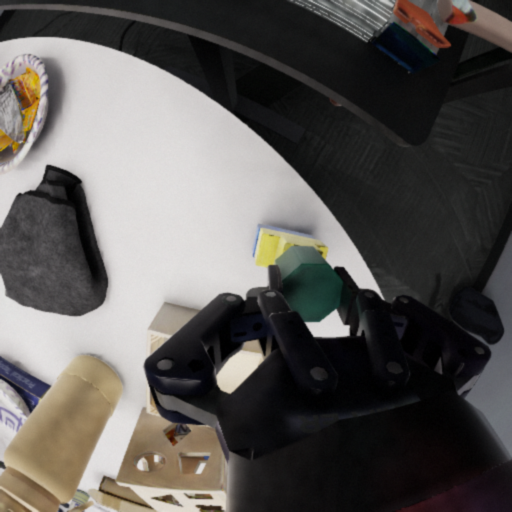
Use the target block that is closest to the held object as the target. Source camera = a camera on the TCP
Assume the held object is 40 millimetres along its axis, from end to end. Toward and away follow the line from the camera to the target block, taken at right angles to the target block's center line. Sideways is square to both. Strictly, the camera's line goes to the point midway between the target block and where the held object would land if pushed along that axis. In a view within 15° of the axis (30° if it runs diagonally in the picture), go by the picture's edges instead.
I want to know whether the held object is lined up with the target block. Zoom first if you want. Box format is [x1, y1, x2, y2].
[220, 210, 330, 320]
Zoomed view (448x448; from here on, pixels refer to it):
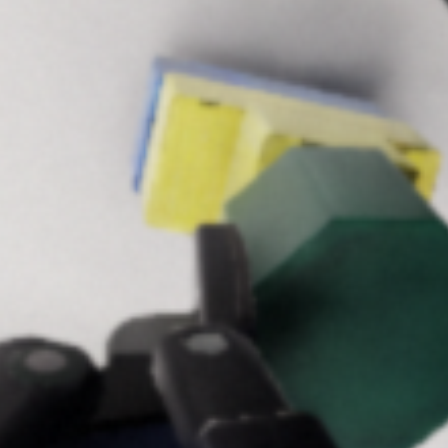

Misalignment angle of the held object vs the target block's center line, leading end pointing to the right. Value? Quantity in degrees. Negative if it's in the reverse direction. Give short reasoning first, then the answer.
Leading end at (325, 248)
30 mm back along its center line: (358, 316)
If it were straight, that would be at (362, 315)
The difference has a component of 4.5 px to the left
At about 6.71 px/mm, that's 4.5 / 6.71 = 0.7 mm
Its rear end leans asin(0.7 / 30) = 1° that way, so its leading end points to the right
Answer: 1
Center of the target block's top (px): (324, 226)
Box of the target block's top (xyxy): [223, 130, 423, 315]
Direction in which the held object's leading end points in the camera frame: [-0.01, -0.28, 0.96]
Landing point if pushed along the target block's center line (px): (313, 228)
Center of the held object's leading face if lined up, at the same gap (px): (336, 246)
